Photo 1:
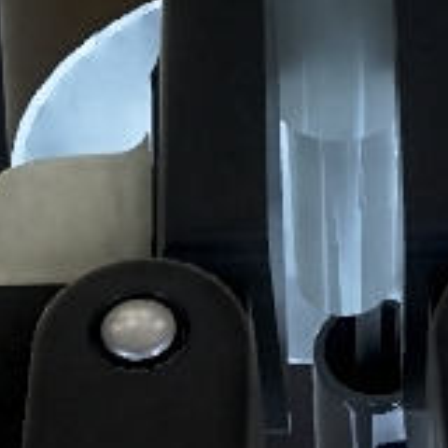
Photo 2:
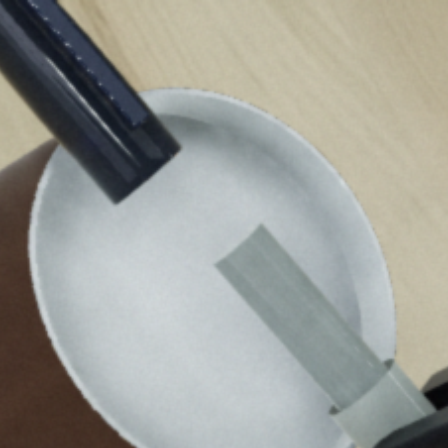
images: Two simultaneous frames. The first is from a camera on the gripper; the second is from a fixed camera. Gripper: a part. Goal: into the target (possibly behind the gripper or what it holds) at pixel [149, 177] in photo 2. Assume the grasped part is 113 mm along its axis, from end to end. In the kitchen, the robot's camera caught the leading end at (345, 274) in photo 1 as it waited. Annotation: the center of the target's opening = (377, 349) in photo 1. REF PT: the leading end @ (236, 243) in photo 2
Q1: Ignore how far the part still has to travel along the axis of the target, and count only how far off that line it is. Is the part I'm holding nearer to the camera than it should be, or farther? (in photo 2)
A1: It's farther than it should be.
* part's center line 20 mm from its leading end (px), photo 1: (340, 135)
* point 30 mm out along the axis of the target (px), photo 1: (377, 154)
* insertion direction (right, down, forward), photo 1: [-0.01, 0.60, 0.80]
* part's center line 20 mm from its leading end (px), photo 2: (330, 351)
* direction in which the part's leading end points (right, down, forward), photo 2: [-0.66, -0.75, -0.12]
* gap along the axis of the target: 15 mm
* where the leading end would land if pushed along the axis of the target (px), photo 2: (166, 161)
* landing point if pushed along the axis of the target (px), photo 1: (346, 363)

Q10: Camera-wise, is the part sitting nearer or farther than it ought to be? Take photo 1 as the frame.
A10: nearer

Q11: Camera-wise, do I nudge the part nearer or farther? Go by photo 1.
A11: farther
